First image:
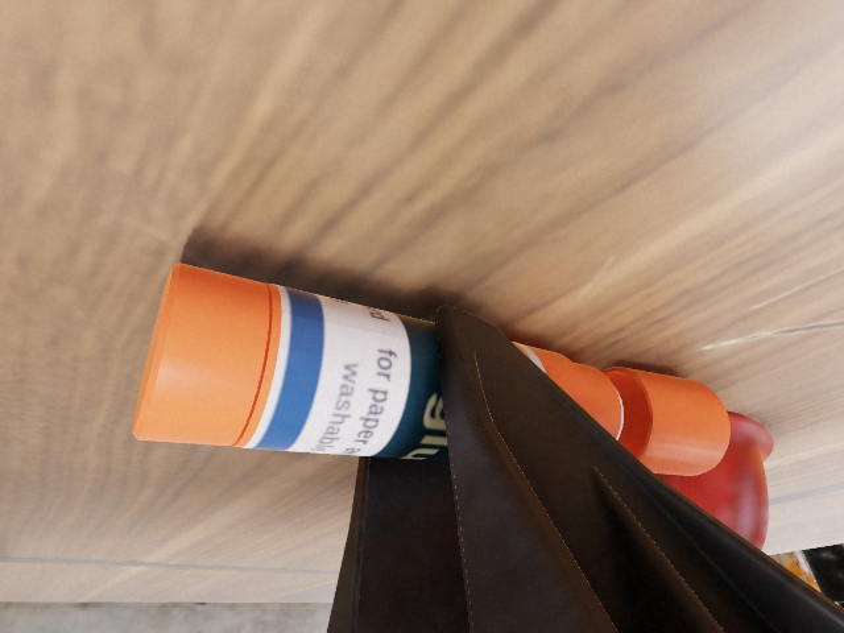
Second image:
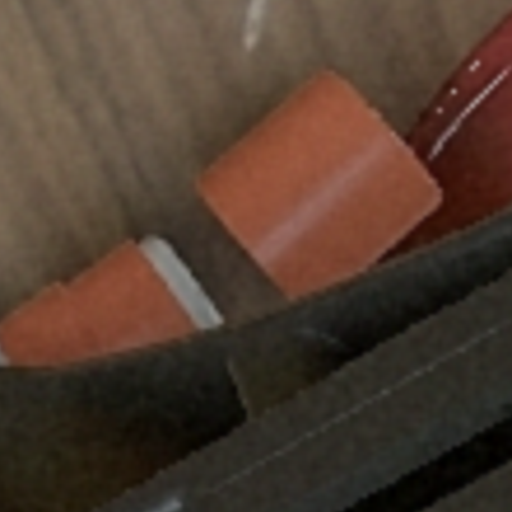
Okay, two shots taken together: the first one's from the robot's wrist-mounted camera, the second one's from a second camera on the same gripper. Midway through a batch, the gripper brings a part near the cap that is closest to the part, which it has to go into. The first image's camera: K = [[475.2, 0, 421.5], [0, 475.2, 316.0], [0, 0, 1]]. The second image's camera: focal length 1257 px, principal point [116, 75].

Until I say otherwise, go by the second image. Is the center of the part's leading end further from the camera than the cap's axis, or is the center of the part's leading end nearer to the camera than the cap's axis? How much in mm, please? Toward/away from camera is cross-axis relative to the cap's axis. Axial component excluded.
Nearer, 2.6 mm
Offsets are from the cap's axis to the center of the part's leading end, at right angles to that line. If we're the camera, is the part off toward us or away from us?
toward us
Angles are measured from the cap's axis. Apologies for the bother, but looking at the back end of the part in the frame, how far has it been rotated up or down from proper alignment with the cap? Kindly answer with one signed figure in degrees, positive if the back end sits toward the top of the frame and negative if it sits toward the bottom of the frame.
+4.7°
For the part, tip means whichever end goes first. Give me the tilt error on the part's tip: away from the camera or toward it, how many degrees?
Away from the camera, 10.1°
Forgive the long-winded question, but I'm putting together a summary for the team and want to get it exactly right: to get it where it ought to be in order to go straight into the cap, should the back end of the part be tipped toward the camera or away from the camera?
Away
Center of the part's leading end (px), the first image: [588, 414]
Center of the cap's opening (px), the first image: [612, 417]
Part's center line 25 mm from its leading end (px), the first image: [512, 403]
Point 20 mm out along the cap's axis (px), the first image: [547, 408]
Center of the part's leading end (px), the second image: [196, 289]
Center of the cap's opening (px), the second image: [251, 248]
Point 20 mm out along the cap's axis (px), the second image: [150, 336]
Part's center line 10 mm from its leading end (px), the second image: [141, 330]
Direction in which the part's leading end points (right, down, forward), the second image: [0.81, -0.57, 0.11]
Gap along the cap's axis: 10.0 mm
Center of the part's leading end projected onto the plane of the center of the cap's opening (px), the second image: [247, 245]
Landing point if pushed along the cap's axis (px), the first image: [620, 418]
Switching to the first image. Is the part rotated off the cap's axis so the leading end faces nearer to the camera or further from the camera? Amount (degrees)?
Further, 11.1°
